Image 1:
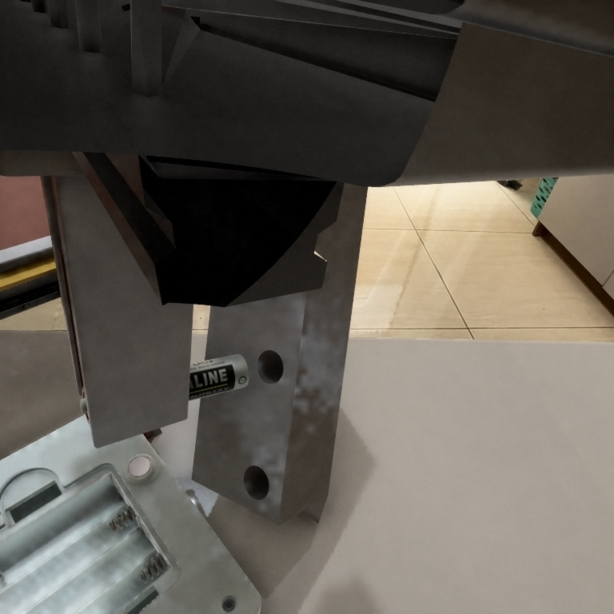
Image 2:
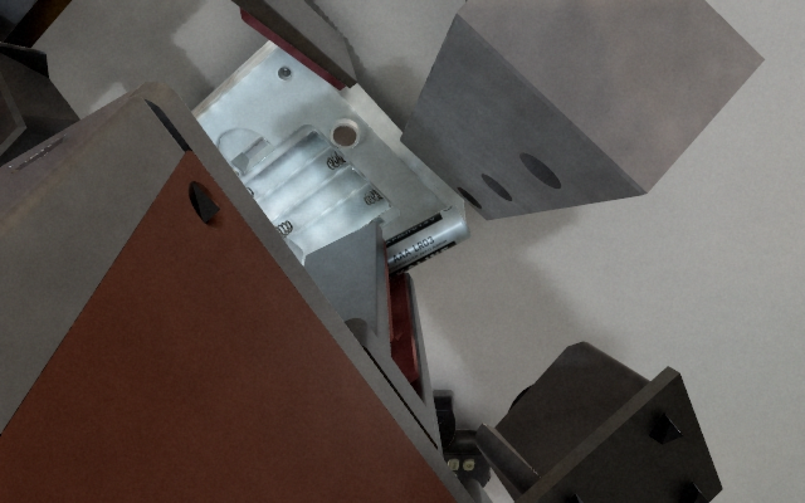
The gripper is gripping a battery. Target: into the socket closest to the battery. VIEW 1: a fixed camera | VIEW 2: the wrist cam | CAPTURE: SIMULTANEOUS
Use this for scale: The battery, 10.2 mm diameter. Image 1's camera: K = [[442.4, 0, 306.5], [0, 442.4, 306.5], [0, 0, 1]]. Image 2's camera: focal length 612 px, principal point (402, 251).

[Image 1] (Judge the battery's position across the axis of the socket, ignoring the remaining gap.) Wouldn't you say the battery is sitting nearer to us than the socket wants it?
No
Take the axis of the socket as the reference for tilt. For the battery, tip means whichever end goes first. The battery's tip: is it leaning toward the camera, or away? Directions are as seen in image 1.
toward
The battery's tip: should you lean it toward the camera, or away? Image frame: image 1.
away
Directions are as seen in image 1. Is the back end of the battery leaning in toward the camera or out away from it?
away
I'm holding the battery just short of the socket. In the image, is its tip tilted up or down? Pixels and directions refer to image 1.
Up
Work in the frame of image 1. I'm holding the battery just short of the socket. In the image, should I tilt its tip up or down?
Down
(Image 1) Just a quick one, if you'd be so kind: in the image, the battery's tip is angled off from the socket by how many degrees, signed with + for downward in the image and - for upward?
-4°
